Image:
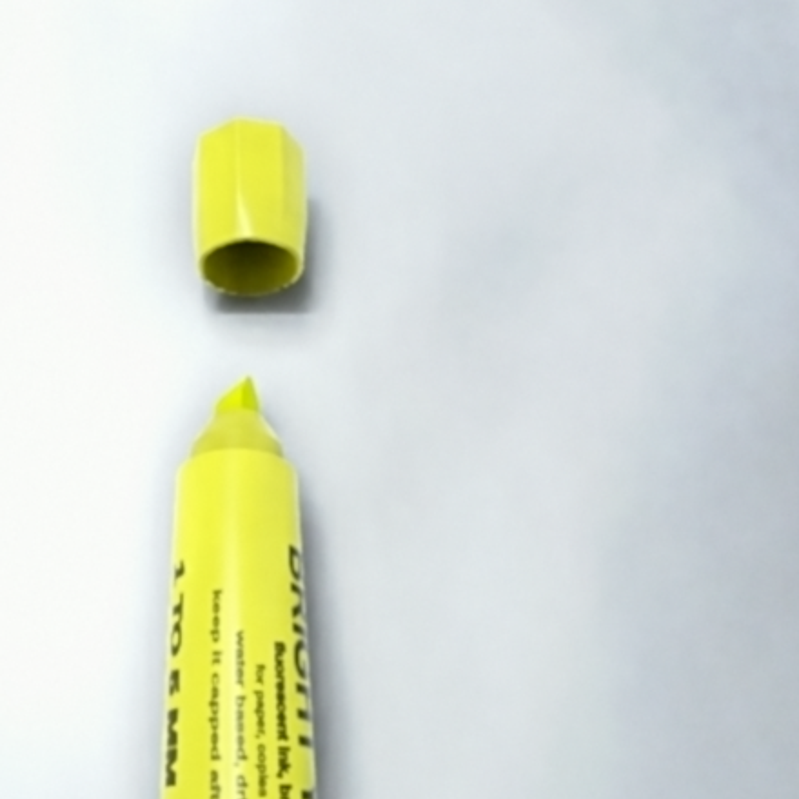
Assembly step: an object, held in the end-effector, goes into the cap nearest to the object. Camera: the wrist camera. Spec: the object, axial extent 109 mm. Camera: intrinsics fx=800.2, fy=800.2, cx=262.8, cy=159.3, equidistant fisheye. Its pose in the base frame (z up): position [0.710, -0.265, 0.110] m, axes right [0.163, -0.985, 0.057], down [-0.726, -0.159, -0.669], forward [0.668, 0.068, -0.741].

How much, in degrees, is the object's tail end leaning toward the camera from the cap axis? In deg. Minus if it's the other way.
9
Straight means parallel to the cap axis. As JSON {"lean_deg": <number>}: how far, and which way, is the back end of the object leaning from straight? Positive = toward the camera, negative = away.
{"lean_deg": 9}
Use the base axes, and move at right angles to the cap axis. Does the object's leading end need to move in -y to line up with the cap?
Yes
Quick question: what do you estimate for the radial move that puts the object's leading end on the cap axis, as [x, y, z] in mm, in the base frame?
[0.3, -1.6, 4.5]
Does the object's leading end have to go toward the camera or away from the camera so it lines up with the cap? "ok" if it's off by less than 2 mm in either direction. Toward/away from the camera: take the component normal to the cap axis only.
Toward
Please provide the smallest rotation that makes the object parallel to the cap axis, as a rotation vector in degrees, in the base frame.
[2, -9, 1]
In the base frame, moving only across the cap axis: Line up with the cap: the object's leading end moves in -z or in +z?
+z
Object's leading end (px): (239, 380)
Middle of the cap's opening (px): (250, 268)
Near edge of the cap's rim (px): (249, 239)
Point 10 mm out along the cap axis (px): (251, 325)
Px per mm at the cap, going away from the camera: 3.7
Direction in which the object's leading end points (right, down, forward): [-0.02, -0.63, 0.78]
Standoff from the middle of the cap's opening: 16.8 mm
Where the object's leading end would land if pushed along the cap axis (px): (238, 284)
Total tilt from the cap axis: 9°
